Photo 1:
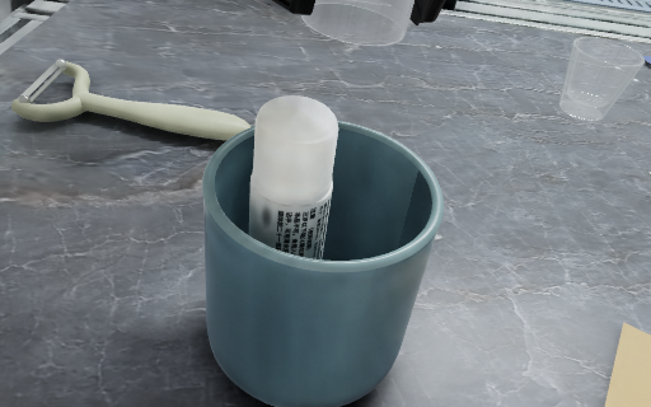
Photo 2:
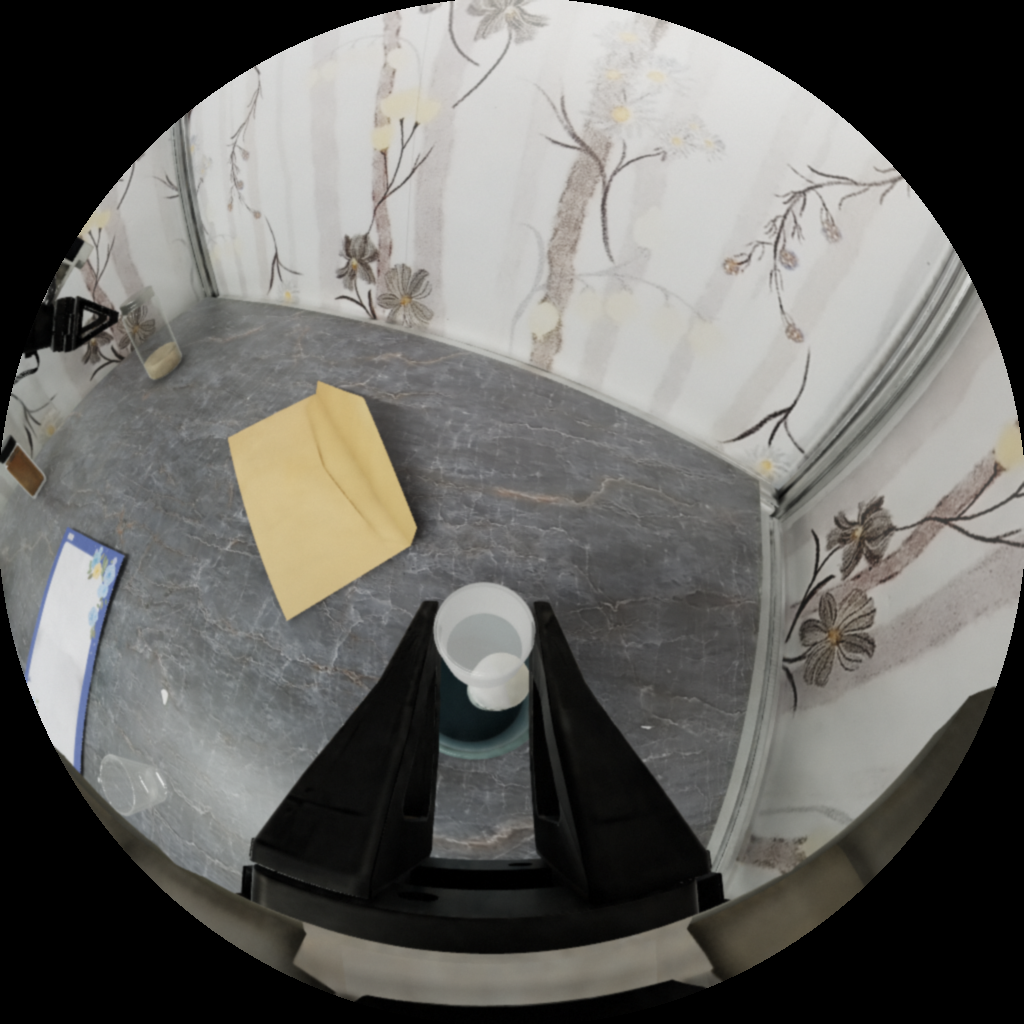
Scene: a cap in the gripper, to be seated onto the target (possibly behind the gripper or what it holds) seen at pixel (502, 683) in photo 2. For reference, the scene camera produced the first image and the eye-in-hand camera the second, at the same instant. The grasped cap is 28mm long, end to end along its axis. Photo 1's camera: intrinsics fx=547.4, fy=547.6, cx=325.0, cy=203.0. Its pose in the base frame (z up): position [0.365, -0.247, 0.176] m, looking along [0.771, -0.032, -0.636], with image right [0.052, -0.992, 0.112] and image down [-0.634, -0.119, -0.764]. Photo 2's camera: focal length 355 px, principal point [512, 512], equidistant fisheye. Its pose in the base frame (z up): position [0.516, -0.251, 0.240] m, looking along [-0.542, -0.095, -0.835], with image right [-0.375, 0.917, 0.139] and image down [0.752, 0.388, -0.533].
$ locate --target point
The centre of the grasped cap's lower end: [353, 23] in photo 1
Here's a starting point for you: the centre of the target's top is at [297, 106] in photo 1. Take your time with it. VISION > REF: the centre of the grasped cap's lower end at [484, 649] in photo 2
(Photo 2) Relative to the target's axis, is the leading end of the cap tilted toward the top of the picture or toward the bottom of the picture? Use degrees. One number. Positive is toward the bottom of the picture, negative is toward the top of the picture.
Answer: 0
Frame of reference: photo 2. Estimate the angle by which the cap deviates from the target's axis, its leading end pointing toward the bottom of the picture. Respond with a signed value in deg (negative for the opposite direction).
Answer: 0
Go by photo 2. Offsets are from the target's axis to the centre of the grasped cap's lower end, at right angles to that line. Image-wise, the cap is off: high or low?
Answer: High
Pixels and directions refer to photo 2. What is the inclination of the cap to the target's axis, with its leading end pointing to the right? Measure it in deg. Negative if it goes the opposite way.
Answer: +4
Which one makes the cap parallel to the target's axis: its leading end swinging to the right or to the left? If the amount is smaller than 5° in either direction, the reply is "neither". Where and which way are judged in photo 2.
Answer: neither
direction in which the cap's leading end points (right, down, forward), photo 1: [-0.17, 0.77, 0.62]
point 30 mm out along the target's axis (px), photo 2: [514, 675]
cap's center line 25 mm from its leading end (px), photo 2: [484, 630]
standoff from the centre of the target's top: 27.0 mm
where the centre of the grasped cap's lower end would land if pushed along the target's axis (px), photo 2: [479, 661]
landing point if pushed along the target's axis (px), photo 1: [338, 120]
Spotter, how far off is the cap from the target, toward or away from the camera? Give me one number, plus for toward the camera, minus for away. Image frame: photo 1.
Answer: +4.6 mm
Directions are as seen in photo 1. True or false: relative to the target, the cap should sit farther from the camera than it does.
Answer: True
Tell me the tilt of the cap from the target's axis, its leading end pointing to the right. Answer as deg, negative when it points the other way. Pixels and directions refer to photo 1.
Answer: -4
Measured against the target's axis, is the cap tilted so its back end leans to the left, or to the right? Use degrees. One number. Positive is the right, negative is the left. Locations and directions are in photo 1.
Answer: +4
